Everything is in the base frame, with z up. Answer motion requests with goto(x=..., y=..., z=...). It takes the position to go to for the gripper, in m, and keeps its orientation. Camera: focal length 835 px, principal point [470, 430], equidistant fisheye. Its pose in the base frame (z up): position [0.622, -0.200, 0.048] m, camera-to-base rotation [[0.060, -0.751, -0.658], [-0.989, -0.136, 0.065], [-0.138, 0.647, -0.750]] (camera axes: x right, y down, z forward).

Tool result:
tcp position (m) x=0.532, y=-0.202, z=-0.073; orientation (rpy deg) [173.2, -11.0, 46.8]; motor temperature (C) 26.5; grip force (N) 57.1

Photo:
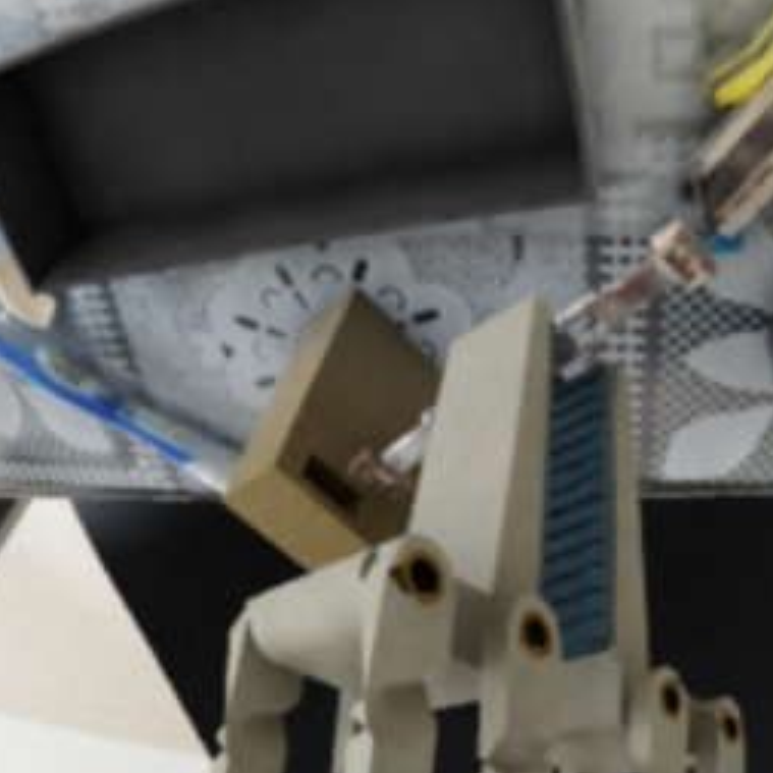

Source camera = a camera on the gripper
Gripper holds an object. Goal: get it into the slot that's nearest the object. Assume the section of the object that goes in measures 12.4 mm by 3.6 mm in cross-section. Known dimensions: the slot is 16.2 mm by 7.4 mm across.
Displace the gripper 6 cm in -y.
goto(x=0.532, y=-0.262, z=-0.073)
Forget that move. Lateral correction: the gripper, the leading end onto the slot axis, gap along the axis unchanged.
goto(x=0.533, y=-0.201, z=-0.076)
